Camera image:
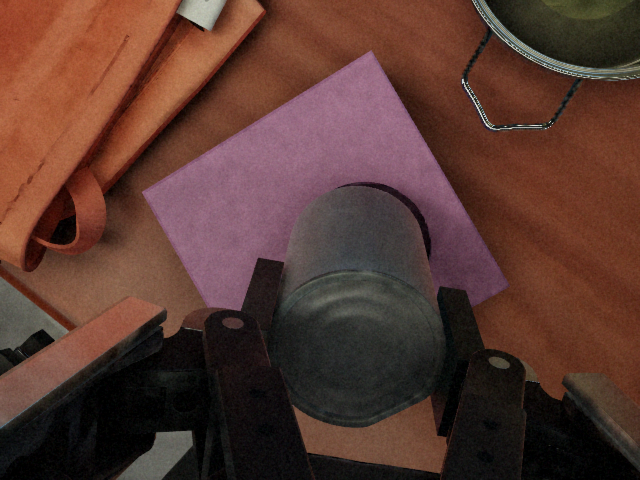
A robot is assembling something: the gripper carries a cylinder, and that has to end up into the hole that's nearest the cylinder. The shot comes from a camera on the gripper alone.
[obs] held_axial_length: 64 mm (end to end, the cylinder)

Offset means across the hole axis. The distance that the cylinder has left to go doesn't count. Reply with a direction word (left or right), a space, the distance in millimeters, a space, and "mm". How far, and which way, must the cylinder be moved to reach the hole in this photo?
right 2.0 mm
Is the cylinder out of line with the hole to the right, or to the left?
left
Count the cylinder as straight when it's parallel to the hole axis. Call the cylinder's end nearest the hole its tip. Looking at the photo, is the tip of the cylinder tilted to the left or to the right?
To the left.
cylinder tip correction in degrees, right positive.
3.8
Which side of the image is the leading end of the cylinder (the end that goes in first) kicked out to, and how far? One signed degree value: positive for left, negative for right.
3.8°
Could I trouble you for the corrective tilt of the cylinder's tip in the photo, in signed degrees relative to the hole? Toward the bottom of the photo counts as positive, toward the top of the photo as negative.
+20.1°
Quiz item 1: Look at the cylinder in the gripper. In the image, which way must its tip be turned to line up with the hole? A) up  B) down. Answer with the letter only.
B
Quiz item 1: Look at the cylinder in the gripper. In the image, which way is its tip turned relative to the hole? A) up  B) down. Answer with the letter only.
A
